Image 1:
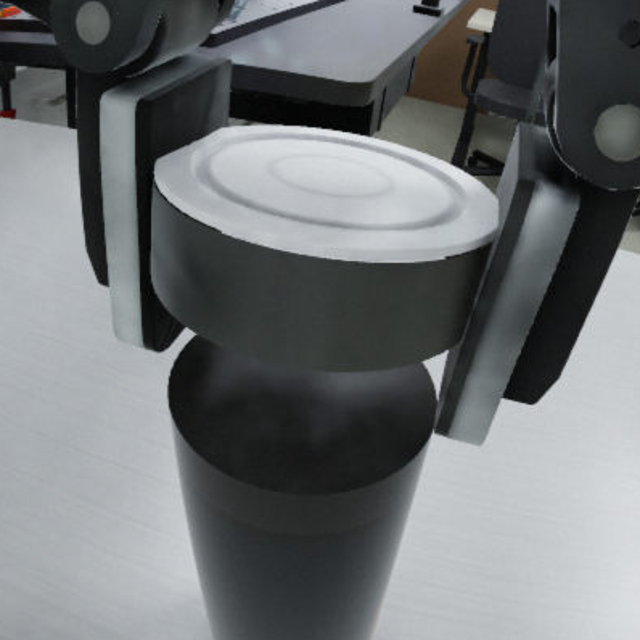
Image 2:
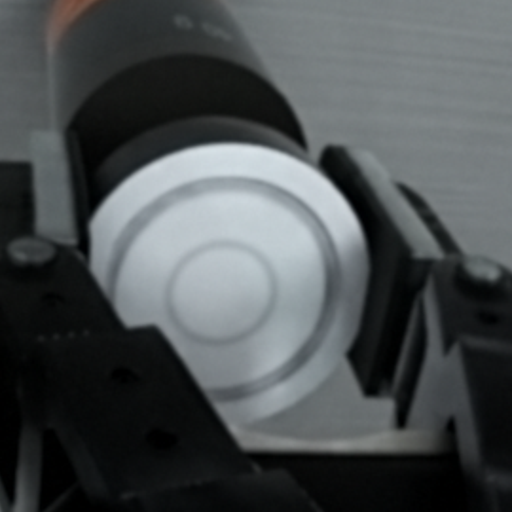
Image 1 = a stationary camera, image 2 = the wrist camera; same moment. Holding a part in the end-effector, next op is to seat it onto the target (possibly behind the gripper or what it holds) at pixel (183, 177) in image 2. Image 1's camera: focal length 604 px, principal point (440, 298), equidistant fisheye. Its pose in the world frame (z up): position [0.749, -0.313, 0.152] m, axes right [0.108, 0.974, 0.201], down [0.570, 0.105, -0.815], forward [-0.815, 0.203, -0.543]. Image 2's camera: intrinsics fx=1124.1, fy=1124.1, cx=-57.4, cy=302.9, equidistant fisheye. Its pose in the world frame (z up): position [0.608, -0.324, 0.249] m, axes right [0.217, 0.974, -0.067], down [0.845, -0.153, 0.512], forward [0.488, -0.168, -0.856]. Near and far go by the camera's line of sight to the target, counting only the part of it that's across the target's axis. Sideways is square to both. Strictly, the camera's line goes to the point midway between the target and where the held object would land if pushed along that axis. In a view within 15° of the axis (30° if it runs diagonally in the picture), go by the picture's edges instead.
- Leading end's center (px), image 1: (316, 272)
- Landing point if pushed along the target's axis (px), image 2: (187, 191)
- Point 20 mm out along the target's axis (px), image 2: (201, 236)
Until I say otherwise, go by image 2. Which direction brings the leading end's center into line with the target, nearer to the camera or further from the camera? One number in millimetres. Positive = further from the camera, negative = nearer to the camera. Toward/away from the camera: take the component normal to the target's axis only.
-2.6
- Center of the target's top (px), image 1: (303, 384)
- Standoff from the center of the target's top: 21.3 mm
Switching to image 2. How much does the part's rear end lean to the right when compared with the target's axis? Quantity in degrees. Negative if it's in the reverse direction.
+3
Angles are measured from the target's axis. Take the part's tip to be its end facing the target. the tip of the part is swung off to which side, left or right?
left
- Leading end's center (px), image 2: (206, 256)
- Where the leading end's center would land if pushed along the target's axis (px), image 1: (304, 396)
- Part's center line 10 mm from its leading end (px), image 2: (218, 285)
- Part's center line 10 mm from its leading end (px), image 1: (328, 196)
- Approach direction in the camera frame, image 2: [0.07, -0.51, 0.86]
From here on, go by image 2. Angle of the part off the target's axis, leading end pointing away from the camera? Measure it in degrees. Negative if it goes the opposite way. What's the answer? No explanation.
+5
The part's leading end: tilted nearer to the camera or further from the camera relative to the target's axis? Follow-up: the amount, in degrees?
Further, 5 degrees
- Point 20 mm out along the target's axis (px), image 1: (314, 269)
